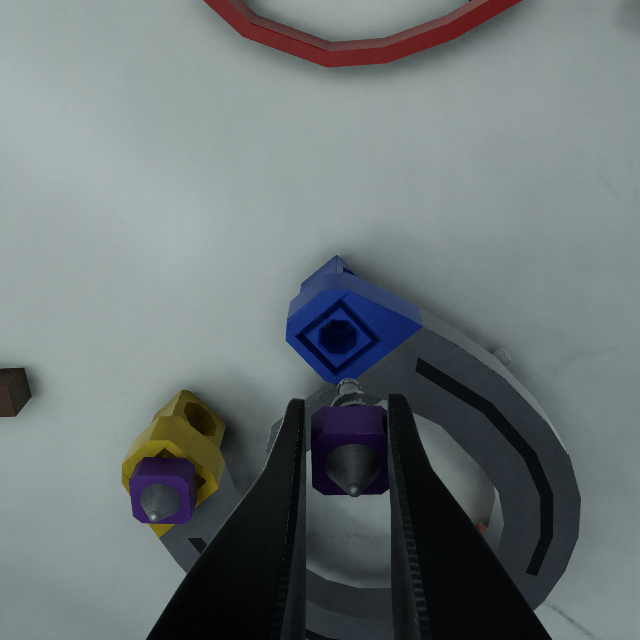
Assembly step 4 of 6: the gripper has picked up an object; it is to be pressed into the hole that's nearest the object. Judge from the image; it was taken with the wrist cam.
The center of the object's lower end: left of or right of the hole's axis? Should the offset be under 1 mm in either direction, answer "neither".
right

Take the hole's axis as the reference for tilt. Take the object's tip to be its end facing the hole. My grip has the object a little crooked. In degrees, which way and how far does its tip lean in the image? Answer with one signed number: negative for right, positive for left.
2°

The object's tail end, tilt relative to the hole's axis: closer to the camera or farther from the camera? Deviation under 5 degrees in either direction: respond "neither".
farther

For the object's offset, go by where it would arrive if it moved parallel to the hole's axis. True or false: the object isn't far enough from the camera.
False
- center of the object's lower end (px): (348, 384)
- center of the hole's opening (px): (338, 338)
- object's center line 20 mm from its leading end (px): (351, 428)
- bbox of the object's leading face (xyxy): [337, 375, 359, 392]
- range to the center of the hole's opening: 22.9 cm
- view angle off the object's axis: 37 degrees
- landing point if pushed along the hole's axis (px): (347, 345)
